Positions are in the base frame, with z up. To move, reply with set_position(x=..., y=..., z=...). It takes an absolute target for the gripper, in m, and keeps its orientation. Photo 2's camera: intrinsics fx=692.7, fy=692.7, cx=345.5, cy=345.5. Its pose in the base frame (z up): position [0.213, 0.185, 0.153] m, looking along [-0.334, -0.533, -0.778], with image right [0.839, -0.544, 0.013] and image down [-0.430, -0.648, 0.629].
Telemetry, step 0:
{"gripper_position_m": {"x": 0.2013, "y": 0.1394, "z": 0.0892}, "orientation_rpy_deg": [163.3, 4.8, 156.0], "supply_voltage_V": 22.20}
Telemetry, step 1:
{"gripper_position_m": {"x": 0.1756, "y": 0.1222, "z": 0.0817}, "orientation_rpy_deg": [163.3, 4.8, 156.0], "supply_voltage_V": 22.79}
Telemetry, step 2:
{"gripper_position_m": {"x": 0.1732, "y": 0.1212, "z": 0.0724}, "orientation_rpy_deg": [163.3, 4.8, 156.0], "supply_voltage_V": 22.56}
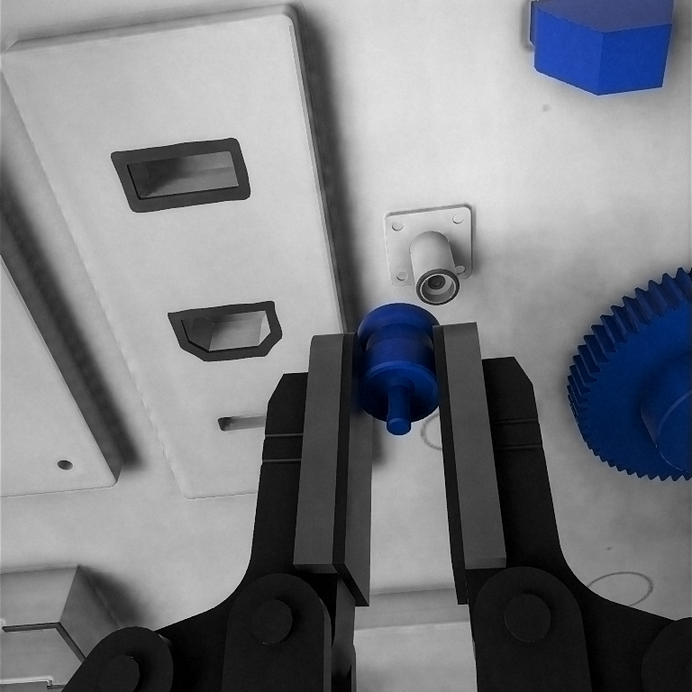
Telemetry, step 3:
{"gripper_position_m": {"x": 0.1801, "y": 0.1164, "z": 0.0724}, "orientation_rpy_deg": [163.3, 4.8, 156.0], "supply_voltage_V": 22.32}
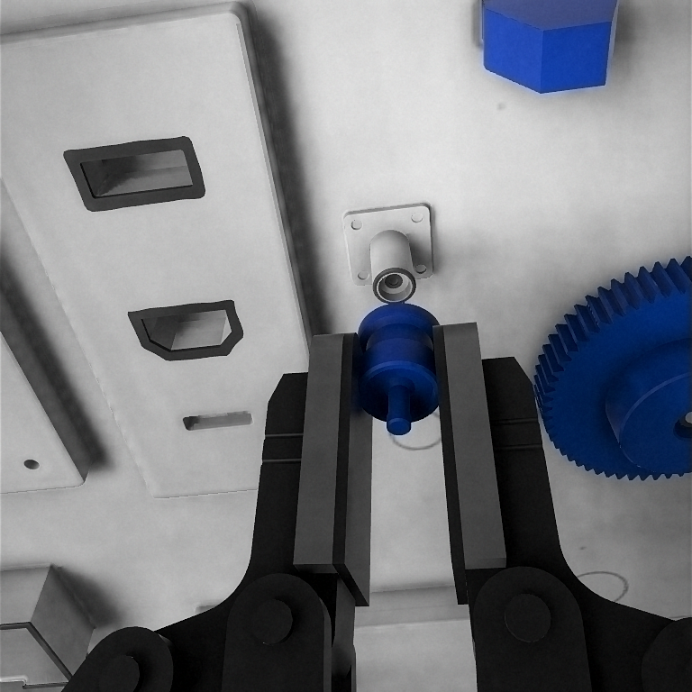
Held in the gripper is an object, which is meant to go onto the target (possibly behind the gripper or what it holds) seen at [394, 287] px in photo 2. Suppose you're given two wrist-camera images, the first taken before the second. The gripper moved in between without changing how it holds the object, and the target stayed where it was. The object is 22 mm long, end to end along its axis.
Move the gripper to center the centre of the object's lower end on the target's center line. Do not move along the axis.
set_position(x=0.1795, y=0.1149, z=0.0724)
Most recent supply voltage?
22.32 V
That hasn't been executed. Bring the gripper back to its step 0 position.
set_position(x=0.2013, y=0.1394, z=0.0892)
